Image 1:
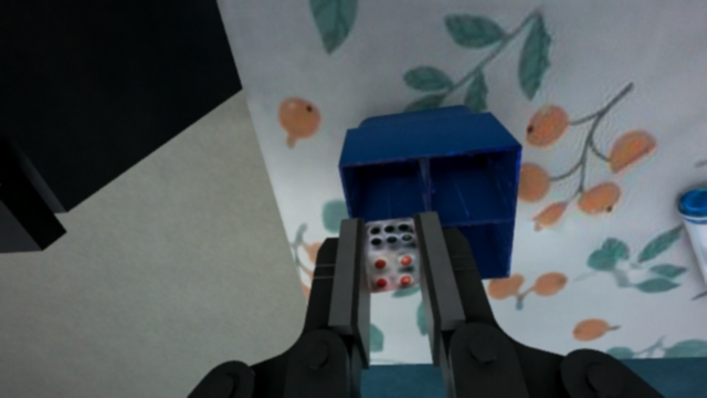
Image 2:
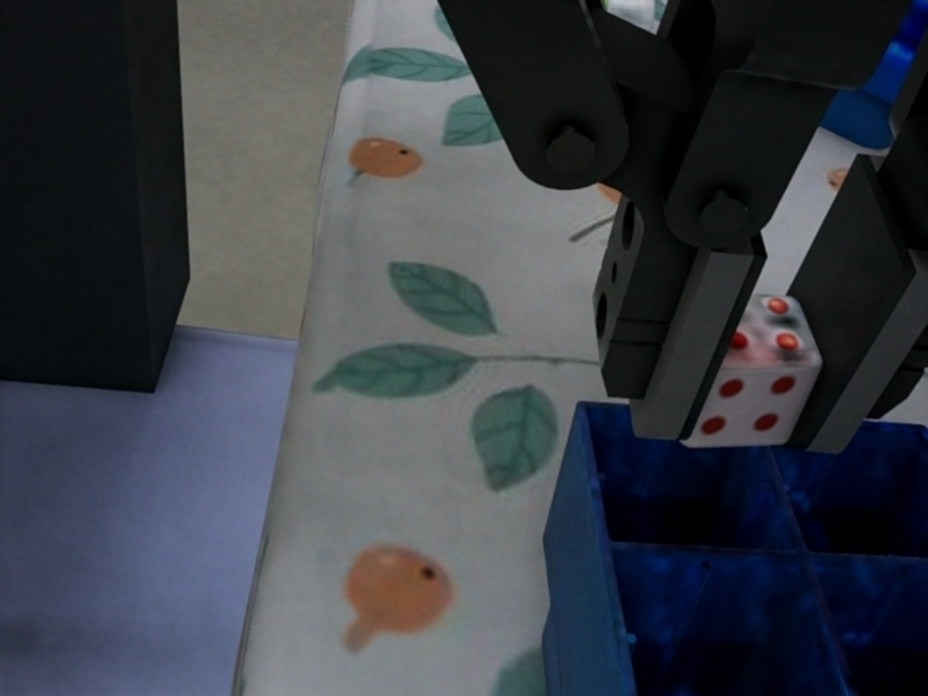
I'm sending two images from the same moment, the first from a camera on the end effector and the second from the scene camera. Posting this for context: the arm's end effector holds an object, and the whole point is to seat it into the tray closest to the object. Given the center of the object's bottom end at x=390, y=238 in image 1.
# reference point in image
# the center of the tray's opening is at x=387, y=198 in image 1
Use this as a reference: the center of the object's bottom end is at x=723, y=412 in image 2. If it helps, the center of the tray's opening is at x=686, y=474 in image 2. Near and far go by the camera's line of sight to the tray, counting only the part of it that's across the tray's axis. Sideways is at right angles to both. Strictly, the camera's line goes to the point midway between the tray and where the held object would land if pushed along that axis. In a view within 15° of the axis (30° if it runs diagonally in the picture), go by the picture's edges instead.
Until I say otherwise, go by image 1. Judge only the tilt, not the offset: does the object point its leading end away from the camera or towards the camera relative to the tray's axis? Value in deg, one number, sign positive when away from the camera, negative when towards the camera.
-0.4
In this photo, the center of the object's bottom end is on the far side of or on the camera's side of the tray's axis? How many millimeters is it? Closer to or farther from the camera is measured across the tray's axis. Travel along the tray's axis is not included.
4 mm to the far side
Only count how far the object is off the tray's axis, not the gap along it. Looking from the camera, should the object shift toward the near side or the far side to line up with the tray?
Near side
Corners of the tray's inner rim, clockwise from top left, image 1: x=342, y=167, x=425, y=158, x=429, y=225, x=355, y=232
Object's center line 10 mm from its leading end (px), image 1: x=391, y=259
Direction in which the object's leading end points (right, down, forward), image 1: [0.06, -0.54, 0.84]
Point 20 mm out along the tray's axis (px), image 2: x=720, y=381
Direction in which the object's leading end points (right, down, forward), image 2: [-0.13, 0.75, 0.65]
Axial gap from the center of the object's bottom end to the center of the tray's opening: 18 mm
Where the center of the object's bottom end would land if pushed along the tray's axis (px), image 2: x=692, y=495
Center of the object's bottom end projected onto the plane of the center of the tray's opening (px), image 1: x=389, y=208
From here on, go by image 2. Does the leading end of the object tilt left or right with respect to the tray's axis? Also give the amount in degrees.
0.5° left
